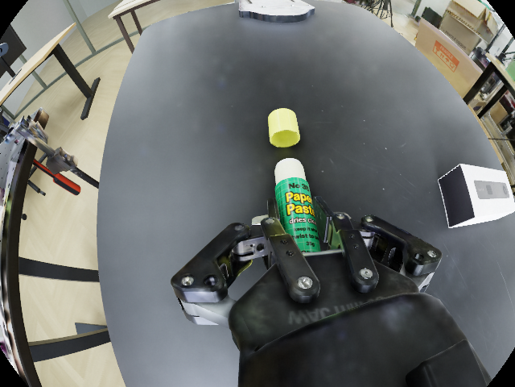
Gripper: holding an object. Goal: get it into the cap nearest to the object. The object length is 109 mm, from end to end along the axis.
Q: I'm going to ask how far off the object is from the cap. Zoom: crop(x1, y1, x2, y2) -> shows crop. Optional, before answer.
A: crop(220, 90, 380, 250)
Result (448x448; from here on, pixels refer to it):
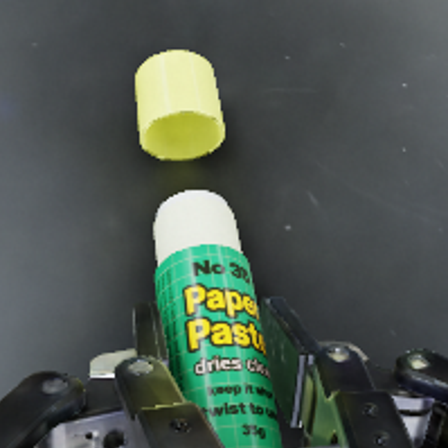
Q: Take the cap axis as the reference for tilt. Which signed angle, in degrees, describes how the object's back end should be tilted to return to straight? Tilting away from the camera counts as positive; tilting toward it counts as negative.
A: +13°
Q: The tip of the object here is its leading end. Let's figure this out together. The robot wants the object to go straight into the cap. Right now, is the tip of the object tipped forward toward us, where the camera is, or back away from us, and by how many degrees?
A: Back away from us, 13 degrees.
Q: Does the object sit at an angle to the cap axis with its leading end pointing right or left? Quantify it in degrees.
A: 2° left
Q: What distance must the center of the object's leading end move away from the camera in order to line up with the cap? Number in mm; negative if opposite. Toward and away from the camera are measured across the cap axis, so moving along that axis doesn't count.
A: -3.7
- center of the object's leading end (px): (192, 214)
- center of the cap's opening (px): (182, 137)
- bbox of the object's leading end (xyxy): [156, 188, 228, 238]
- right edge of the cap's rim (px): (221, 133)
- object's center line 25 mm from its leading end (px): (202, 275)
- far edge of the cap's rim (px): (185, 158)
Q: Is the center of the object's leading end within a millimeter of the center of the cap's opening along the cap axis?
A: no
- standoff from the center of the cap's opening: 29.4 mm
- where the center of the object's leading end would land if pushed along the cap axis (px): (184, 143)
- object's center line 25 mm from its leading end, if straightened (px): (200, 283)
